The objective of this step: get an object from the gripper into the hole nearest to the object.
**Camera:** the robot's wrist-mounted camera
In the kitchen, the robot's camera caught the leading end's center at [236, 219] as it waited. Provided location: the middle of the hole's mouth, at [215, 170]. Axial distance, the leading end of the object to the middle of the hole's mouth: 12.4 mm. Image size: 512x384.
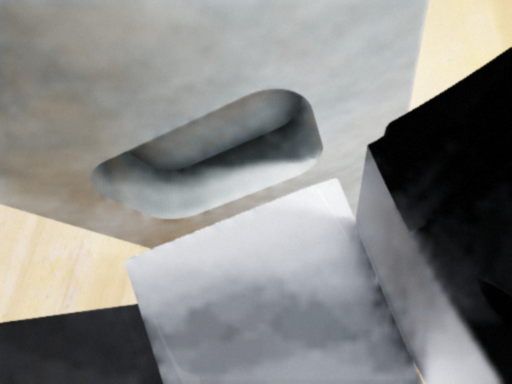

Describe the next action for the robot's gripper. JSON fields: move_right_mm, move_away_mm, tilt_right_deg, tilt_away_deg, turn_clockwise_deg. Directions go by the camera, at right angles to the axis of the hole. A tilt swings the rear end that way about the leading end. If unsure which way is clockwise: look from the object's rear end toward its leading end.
{"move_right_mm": -2.2, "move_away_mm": 0.2, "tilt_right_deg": -9, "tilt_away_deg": -20, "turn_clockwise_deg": 1}
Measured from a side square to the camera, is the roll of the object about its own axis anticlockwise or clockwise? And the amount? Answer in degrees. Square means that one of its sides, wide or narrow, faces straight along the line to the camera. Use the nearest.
anticlockwise, 18°
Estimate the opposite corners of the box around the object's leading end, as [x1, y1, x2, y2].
[102, 173, 339, 268]
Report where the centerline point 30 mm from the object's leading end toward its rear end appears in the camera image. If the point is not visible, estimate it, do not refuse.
[291, 368]
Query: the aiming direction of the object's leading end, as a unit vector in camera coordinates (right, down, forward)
[-0.36, -0.93, 0.11]
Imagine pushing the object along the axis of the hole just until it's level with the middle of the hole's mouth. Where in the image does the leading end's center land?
[225, 168]
